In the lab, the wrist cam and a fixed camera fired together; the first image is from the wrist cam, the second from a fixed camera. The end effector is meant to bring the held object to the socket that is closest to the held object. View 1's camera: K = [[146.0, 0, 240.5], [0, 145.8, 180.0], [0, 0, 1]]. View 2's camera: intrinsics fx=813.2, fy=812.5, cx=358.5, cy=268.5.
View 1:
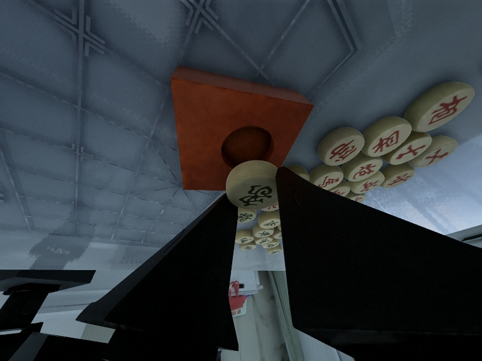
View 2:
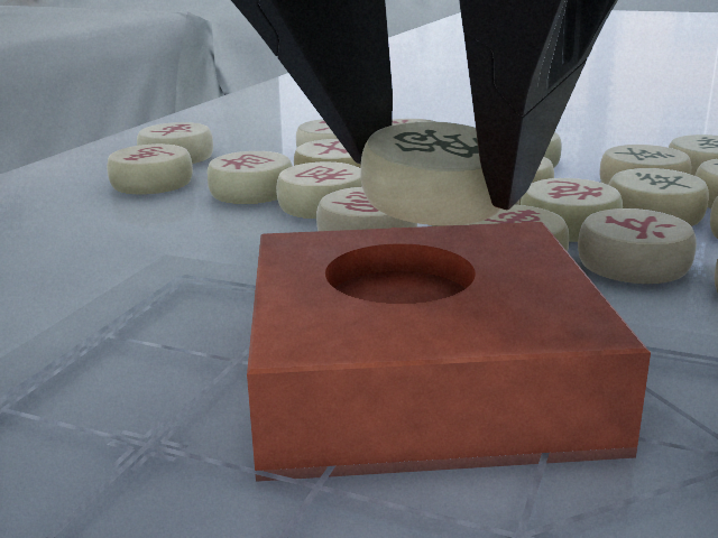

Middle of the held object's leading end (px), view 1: (254, 179)
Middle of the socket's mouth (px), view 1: (247, 151)
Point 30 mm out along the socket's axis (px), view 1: (256, 183)
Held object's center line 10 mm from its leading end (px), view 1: (255, 191)
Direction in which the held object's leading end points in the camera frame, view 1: [-0.03, -0.75, 0.66]
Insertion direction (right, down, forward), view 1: [-0.13, -0.74, 0.66]
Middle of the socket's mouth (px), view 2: (399, 271)
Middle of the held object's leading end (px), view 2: (434, 195)
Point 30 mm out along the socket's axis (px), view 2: (400, 153)
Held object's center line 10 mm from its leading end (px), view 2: (437, 157)
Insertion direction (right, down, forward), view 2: [0.02, 0.92, 0.40]
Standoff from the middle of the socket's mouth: 18 mm
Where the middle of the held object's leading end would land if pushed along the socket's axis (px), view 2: (433, 264)
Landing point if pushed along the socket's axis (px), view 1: (249, 161)
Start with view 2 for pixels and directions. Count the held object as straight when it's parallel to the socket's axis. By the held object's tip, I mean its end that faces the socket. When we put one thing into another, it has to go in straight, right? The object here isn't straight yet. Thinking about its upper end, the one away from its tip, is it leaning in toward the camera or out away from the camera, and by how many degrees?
In toward the camera, 5 degrees.
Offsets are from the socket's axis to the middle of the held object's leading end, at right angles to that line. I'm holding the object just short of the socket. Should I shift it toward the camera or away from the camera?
I should shift it toward the camera.
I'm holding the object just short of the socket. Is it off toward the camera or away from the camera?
It's off away from the camera.
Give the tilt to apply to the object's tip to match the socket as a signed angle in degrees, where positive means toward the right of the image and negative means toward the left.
+3°
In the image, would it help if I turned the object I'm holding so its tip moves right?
Yes
